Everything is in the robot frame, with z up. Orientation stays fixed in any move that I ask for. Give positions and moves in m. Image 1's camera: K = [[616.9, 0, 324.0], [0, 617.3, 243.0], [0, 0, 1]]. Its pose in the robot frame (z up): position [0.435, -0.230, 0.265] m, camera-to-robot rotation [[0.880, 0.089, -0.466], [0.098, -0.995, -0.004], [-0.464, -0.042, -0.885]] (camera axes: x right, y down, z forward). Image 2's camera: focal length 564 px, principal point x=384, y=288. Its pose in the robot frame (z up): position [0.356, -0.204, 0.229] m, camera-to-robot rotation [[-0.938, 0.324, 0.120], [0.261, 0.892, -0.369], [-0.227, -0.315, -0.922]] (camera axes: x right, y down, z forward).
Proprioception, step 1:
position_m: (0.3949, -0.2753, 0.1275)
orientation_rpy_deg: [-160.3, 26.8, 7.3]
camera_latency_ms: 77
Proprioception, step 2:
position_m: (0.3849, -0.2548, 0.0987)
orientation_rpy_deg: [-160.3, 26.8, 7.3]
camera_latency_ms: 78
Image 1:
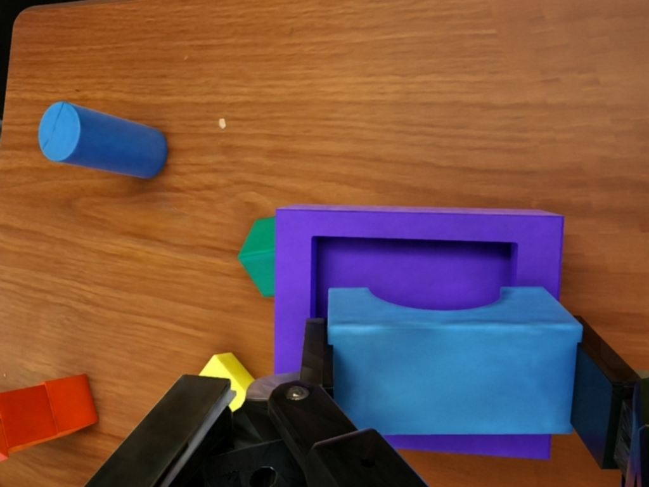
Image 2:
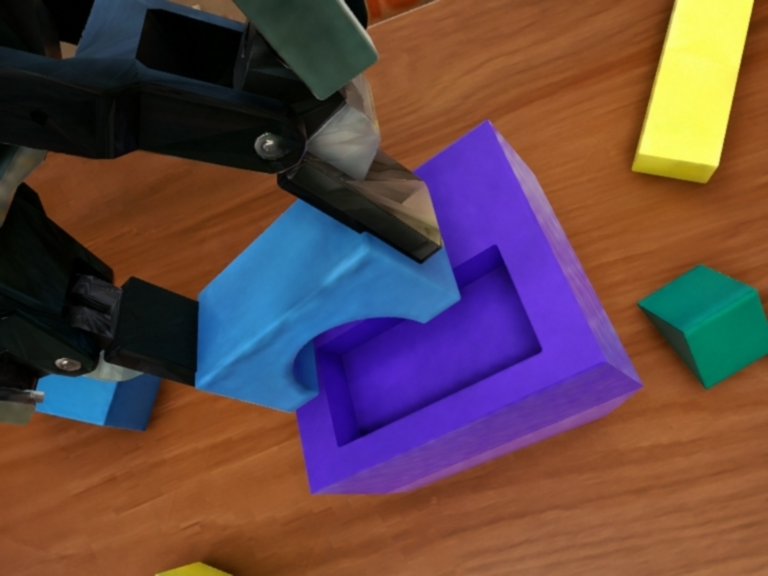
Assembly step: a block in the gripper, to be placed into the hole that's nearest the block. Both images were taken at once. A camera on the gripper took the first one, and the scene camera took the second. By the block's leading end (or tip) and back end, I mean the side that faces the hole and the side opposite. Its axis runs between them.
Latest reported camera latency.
78 ms
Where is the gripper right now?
(0.3849, -0.2548, 0.0987)
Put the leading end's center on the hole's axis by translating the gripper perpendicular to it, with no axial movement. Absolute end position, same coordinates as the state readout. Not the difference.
(0.3783, -0.2444, 0.1025)
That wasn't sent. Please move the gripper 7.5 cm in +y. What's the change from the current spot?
(0.0000, 0.0750, 0.0000)
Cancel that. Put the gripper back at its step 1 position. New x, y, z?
(0.3949, -0.2753, 0.1275)
